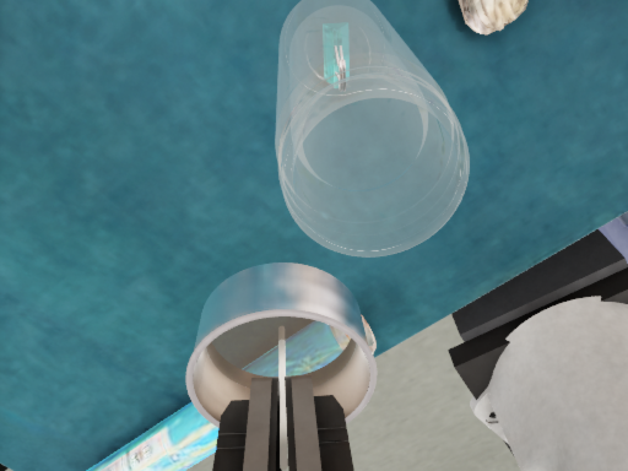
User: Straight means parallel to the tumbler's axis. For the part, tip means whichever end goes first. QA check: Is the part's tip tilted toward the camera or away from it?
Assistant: The tip is tilted 2° toward the camera.

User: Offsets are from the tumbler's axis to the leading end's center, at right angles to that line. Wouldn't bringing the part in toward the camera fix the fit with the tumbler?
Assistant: Yes

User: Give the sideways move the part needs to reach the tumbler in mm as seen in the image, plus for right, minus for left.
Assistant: +34.8 mm

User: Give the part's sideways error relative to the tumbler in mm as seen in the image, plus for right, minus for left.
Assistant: -34.8 mm
